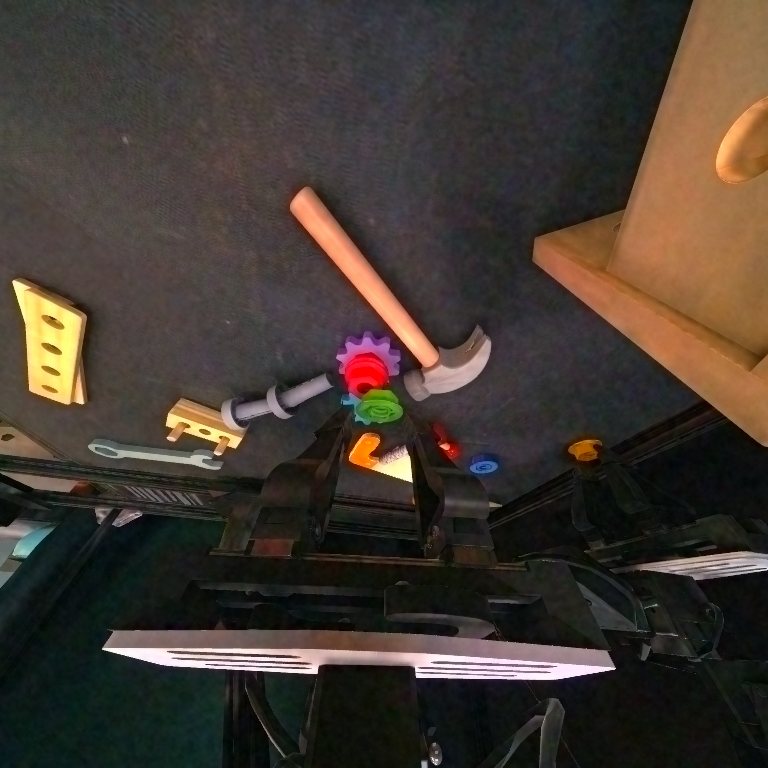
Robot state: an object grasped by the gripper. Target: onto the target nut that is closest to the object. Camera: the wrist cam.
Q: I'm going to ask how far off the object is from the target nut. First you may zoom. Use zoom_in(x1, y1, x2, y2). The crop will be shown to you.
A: zoom_in(310, 350, 430, 470)
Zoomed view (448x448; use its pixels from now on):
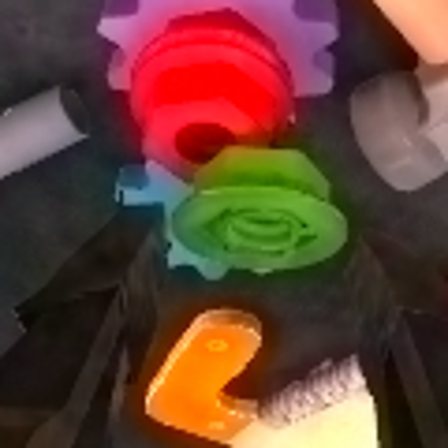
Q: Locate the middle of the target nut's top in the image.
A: x=205, y=145
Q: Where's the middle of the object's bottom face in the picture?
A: x=262, y=178
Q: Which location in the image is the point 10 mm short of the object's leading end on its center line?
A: x=259, y=222
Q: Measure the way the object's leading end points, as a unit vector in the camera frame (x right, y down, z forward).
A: [0.04, -0.83, 0.55]
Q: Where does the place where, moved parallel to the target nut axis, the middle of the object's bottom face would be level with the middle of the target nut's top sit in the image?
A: x=262, y=163
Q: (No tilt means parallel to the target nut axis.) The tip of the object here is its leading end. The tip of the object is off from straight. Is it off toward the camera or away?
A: toward
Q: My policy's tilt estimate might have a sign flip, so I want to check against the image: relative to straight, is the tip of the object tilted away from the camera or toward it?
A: The tip is tilted toward the camera.
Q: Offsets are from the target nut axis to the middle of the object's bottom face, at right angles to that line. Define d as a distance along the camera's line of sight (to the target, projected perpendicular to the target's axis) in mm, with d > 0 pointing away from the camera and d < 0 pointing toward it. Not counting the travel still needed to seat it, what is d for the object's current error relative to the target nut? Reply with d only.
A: 4
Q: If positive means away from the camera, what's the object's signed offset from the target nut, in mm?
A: +4 mm
